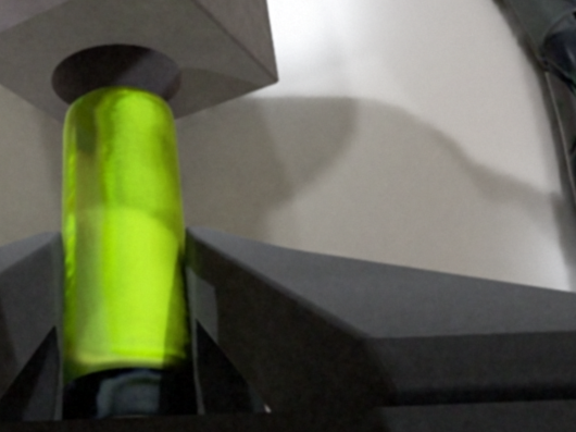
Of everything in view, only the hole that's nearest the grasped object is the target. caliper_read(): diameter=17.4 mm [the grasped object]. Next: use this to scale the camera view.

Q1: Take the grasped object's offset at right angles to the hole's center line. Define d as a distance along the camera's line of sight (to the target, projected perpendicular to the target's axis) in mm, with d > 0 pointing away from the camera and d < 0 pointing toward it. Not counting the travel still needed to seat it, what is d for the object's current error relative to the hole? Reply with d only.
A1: -2.6

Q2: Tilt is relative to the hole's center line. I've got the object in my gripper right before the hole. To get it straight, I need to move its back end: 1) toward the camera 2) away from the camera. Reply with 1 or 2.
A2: 2
